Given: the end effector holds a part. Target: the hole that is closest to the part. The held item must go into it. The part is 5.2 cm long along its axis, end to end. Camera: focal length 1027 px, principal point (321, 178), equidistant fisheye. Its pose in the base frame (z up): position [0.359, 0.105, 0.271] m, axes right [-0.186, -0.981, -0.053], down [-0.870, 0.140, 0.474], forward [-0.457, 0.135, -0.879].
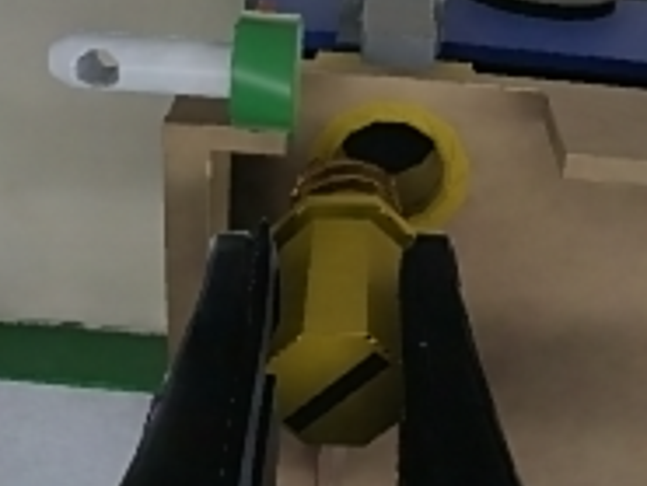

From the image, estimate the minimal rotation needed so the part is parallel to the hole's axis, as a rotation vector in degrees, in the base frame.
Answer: [0, 0, 0]
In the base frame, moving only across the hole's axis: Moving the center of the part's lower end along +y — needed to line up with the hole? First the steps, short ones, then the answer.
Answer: Move right ≈ 6.9 mm, along [-0.19, -0.98, 0.00]
Move farther from the camera ≈ -3.5 mm, along [-0.98, 0.19, 0.00]
y: 6.9 × -0.98 + -3.5 × 0.19 = -7.4 mm
So: no
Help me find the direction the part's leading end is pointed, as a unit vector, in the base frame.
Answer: [0.00, 0.01, -1.00]
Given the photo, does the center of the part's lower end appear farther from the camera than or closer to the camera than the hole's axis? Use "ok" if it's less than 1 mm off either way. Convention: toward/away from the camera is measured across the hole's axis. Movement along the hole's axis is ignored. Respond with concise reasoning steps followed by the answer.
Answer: Leading end at (346, 194), hole at (387, 175)
Gap along the axis ≈ 0.8 mm
Pushed straight in, it lands at (346, 192)
Its miss has a component of 17.8 px farther from the camera
Scale that way ≈ 5.15 px/mm
Offset = 17.8 / 5.15 = 3.5 mm
So: farther
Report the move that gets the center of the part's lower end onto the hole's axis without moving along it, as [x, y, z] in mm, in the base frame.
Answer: [2.1, -7.5, 0.0]
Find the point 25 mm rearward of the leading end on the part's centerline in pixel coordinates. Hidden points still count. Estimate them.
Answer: (341, 276)
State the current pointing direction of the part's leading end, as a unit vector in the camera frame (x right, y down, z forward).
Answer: [0.05, -0.47, 0.88]
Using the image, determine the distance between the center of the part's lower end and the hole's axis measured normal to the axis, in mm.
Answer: 7.7
